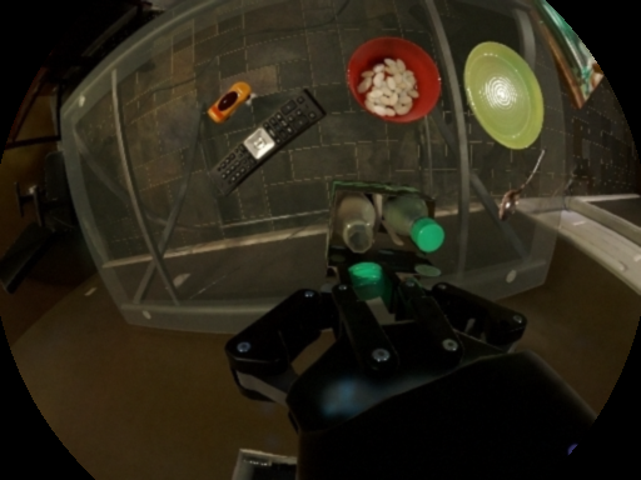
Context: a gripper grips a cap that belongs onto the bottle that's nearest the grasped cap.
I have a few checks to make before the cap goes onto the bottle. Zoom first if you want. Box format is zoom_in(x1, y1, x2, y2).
zoom_in(290, 190, 420, 320)
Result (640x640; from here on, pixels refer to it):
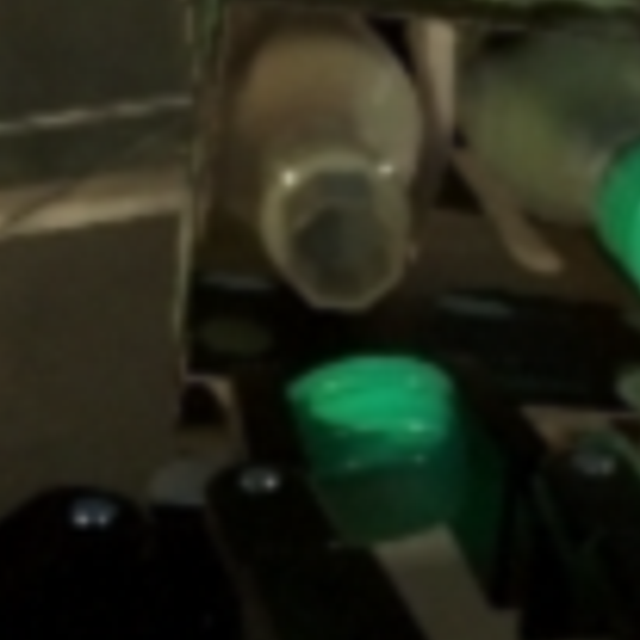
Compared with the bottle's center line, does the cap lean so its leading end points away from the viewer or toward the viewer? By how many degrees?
Toward, 26.7°
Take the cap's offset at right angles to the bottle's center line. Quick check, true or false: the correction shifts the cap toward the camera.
True
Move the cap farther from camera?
No
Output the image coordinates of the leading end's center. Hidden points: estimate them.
(364, 404)
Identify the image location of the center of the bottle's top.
(344, 254)
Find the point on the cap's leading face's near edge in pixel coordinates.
(348, 356)
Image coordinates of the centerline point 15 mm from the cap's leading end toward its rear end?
(376, 497)
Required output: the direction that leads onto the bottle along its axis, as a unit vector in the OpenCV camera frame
[0.05, -0.39, 0.92]
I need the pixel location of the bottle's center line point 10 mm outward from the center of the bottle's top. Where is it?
(351, 280)
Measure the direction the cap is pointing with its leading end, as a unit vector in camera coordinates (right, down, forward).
[0.00, -0.77, 0.64]
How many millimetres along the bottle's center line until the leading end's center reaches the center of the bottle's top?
28.4 mm
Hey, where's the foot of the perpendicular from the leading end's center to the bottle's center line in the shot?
(365, 336)
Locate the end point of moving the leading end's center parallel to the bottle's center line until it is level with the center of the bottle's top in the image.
(344, 315)
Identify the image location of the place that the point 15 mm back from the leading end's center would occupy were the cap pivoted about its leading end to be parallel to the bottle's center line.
(377, 463)
